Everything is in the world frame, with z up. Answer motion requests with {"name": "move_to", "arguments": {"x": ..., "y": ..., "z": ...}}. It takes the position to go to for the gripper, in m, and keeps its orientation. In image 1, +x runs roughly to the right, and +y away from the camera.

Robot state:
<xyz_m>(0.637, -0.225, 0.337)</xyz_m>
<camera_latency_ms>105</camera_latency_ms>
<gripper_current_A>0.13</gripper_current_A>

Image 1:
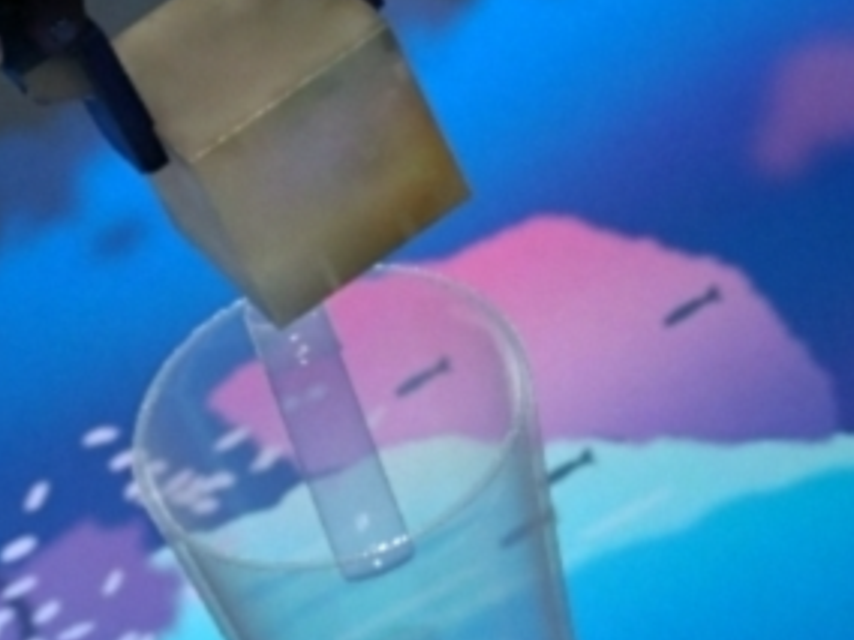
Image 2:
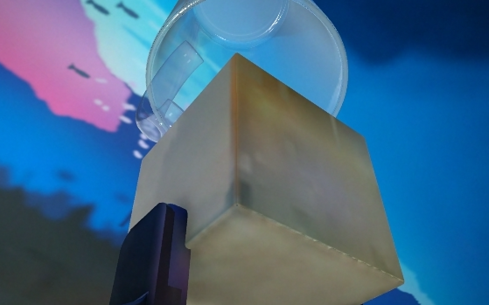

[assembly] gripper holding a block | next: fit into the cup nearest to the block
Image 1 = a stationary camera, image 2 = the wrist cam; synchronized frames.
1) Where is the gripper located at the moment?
(0.637, -0.225, 0.337)

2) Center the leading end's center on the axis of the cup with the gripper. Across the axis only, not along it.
{"name": "move_to", "arguments": {"x": 0.623, "y": -0.219, "z": 0.337}}

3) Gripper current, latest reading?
0.13 A
